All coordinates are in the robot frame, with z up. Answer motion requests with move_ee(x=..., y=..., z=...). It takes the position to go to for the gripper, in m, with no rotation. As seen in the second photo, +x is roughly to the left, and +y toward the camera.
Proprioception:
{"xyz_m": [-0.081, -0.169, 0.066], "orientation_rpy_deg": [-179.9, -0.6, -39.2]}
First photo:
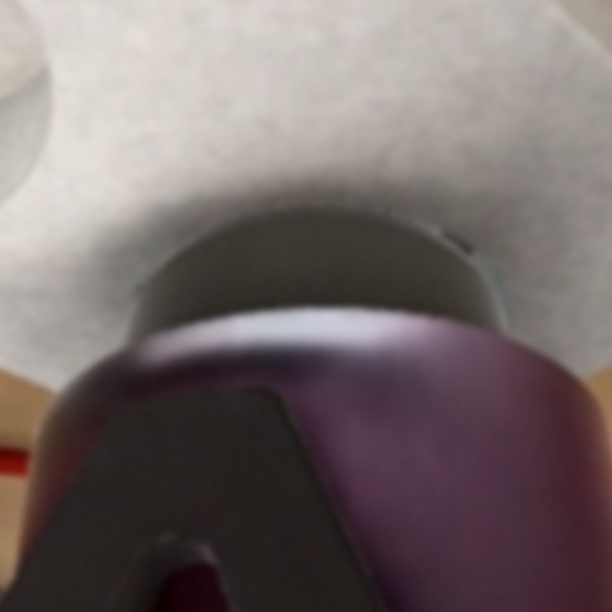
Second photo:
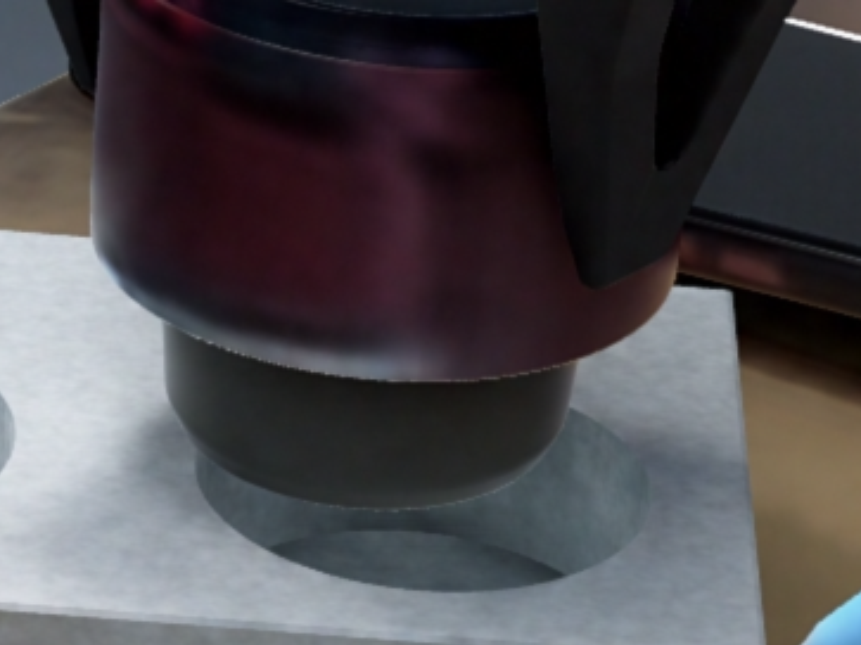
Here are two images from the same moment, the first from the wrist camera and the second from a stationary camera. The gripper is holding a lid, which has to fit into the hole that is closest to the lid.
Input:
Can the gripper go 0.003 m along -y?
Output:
move_ee(x=-0.081, y=-0.172, z=0.066)

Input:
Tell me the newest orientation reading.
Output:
[-179.9, -0.6, -39.2]
